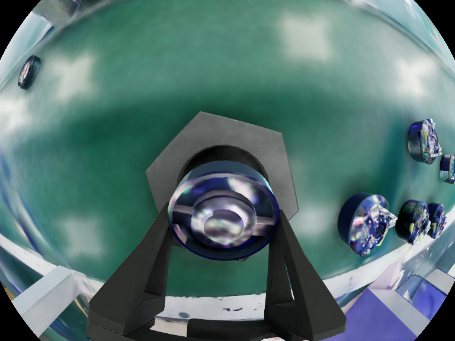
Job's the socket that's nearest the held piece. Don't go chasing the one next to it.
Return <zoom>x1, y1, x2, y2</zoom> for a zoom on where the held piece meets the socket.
<zoom>100, 80, 290, 270</zoom>
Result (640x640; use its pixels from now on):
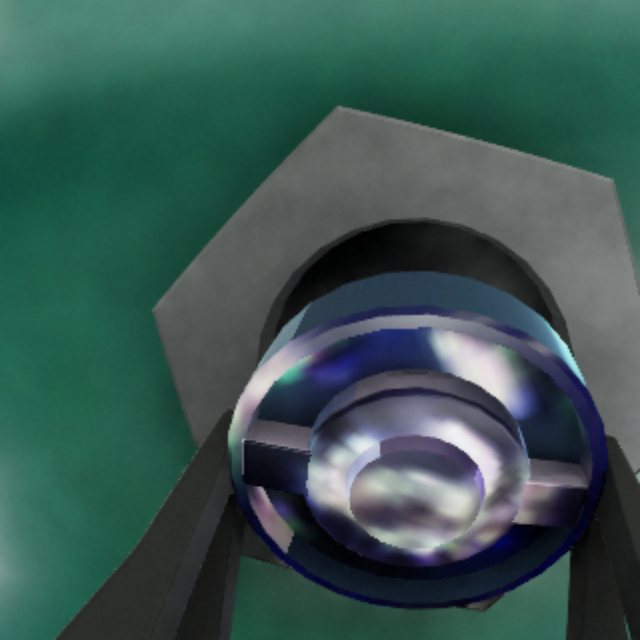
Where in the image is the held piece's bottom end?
[418, 428]
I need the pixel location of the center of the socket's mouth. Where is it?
[414, 381]
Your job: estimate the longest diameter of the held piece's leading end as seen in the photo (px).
329
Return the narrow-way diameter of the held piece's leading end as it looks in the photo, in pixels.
278
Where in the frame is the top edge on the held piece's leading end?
[417, 267]
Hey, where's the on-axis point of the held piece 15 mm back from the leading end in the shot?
[417, 475]
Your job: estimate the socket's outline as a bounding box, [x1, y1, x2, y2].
[256, 218, 573, 527]
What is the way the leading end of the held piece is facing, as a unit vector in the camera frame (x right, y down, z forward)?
[0.00, -0.36, 0.93]
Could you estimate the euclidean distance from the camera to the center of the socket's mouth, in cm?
12.3 cm
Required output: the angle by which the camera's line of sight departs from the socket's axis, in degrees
12
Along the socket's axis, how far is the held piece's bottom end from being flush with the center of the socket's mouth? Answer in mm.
Hard to tell when looking along the axis: probably 3 to 16 mm. A side view would settle it.
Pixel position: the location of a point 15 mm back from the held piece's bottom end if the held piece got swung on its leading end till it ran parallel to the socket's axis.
[418, 454]
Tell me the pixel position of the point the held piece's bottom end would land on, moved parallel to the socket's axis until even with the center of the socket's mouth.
[419, 414]
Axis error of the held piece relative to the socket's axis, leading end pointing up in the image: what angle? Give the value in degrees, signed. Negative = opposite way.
+16
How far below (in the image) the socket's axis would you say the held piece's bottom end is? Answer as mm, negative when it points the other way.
+7.2
